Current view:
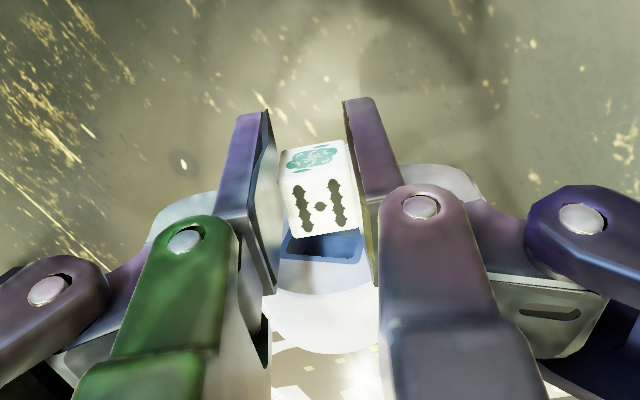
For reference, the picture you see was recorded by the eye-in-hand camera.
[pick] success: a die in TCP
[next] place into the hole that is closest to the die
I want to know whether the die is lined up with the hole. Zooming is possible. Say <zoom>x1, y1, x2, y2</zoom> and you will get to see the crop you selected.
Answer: <zoom>250, 150, 400, 300</zoom>
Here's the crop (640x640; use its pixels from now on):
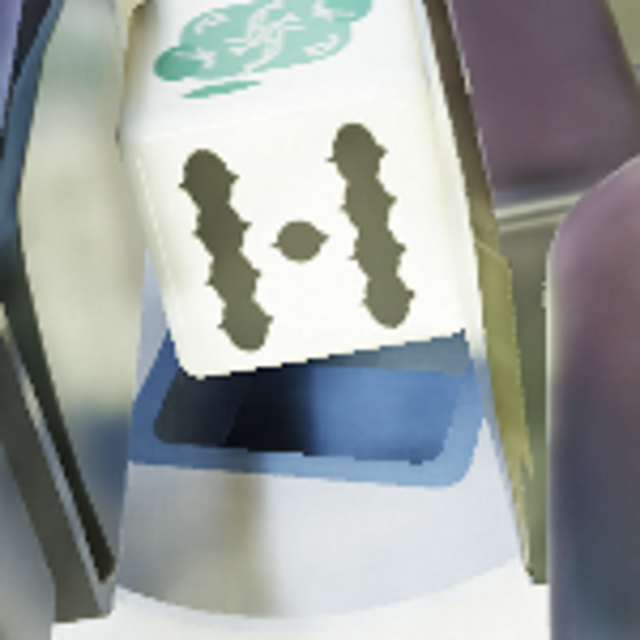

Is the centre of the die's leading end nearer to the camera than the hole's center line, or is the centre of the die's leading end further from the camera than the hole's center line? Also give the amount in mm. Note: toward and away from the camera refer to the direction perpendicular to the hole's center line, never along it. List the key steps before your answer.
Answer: Leading end at (322, 281), hole at (327, 348)
Gap along the axis ≈ 5.2 mm
Pushed straight in, it lands at (336, 349)
Its miss has a component of 2.5 px nearer to the camera
Scale that way ≈ 11.2 px/mm
Offset = 2.5 / 11.2 = 0.2 mm
=> nearer, 0.2 mm

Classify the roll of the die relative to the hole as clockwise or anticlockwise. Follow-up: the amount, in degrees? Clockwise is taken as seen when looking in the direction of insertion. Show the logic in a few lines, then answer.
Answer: Across its leading end, its midline runs from (186, 304) to (461, 257)
Matched to the hole, that would run from (193, 279) to (458, 283)
So it's rolled about 18° anticlockwise
=> anticlockwise, 18°

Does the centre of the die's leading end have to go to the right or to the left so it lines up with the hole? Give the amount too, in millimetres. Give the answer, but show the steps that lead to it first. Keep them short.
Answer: Leading end at (322, 281), hole at (327, 348)
Gap along the axis ≈ 5.2 mm
Pushed straight in, it lands at (336, 349)
Its miss has a component of 8.9 px to the right
Scale that way ≈ 17.06 px/mm
Offset = 8.9 / 17.06 = 0.5 mm
=> left, 0.5 mm

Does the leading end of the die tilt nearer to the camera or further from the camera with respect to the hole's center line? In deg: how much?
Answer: nearer, 5°

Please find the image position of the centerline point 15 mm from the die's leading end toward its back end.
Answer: (272, 49)

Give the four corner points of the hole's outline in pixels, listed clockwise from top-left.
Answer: (233, 249), (497, 262), (438, 466), (144, 441)

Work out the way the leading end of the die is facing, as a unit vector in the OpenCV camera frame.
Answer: [0.18, 0.83, 0.52]

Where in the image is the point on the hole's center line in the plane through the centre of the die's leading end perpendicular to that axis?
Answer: (313, 280)

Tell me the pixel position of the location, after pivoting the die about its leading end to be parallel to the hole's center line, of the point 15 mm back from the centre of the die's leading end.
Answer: (278, 60)
